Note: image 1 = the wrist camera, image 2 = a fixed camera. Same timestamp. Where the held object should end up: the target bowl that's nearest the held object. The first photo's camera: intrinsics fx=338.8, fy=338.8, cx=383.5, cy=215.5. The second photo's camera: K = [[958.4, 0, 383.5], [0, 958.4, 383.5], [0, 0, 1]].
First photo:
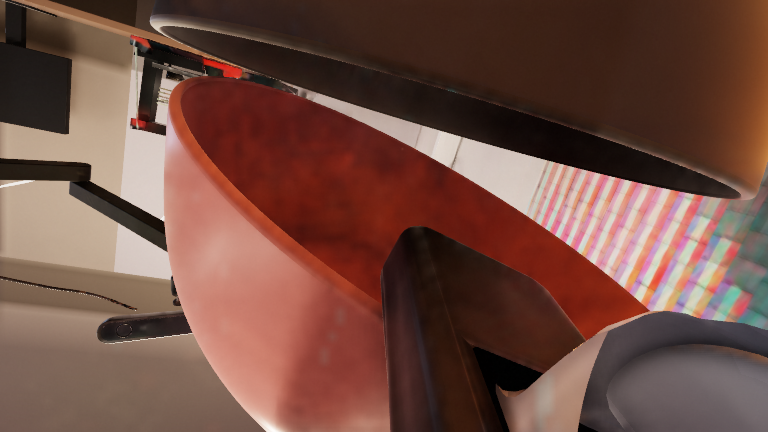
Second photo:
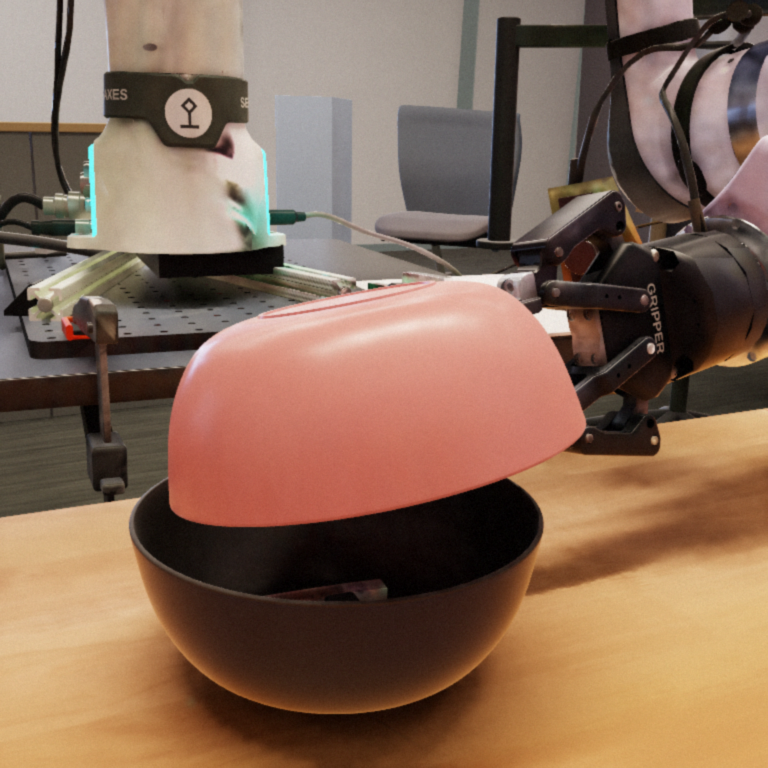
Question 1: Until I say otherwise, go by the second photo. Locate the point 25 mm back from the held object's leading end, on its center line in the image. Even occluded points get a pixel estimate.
(366, 396)

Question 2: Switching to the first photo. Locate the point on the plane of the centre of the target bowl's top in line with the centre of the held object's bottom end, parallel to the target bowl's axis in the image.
(471, 130)

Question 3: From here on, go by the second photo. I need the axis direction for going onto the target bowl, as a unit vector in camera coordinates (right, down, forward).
[-0.02, 0.97, 0.25]

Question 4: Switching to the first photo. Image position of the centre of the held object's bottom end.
(448, 196)

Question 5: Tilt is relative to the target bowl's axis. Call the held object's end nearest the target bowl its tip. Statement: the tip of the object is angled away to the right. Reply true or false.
true

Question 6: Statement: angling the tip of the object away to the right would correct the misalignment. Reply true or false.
false

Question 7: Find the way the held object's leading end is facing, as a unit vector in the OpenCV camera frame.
[0.47, -0.82, -0.32]

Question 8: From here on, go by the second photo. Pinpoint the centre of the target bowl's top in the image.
(338, 506)

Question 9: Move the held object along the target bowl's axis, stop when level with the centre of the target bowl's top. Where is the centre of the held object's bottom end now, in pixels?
(376, 509)

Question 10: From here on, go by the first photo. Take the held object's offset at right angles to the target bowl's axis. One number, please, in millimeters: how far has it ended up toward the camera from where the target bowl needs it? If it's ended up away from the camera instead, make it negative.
+8.9 mm

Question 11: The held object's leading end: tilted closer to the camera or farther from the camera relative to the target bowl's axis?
closer

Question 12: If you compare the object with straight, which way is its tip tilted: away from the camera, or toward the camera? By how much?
Toward the camera, 3 degrees

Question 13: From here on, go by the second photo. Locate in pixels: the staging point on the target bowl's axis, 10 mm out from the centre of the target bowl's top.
(338, 484)

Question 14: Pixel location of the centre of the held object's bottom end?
(377, 455)

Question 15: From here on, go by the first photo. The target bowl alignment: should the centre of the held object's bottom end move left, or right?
left

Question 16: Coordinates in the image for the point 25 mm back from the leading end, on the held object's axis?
(413, 252)

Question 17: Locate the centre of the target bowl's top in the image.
(433, 121)

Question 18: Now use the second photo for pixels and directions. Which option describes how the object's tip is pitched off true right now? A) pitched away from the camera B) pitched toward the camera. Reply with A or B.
B

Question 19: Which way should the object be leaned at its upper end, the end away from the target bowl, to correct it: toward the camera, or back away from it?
Toward the camera
